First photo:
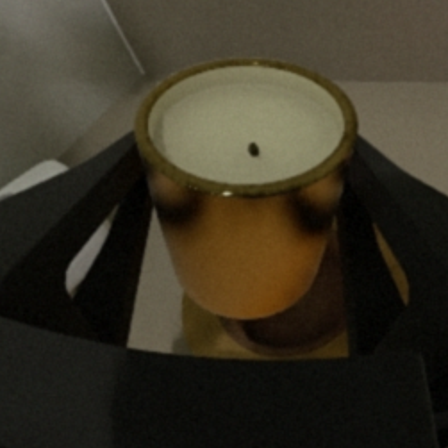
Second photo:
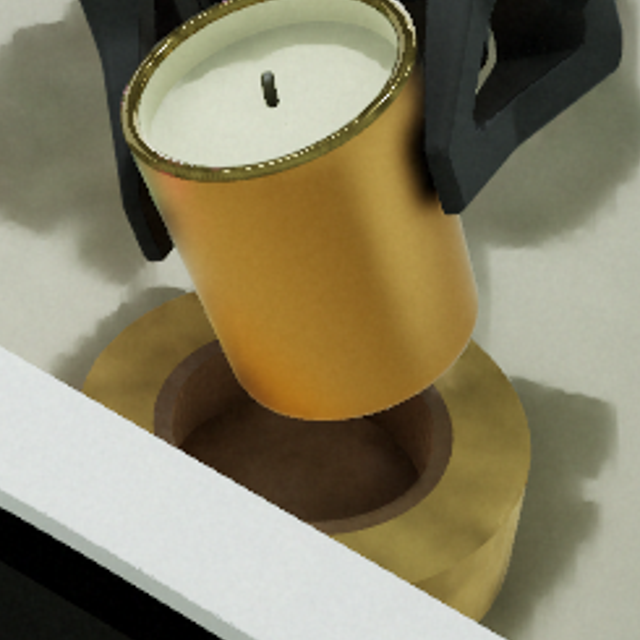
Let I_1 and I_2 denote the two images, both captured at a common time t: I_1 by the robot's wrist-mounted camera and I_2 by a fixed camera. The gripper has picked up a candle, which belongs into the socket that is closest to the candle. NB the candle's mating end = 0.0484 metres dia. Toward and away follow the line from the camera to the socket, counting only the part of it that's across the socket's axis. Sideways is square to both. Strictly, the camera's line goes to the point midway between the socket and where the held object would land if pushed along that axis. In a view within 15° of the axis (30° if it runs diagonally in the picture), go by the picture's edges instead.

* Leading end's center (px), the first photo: (245, 259)
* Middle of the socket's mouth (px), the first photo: (289, 285)
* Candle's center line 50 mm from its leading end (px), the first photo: (246, 150)
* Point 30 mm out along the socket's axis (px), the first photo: (263, 246)
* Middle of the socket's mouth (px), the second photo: (302, 425)
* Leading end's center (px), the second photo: (356, 336)
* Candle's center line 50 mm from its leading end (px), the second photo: (284, 130)
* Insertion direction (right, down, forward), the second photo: [0.00, 0.67, 0.74]
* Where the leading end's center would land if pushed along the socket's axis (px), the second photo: (343, 429)
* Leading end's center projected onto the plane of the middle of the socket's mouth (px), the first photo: (268, 289)

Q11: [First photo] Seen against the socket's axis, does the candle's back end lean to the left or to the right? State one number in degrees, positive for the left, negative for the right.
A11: -18.6

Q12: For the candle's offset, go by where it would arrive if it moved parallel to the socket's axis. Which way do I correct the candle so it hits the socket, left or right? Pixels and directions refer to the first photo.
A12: right

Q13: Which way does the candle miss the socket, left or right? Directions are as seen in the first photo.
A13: left
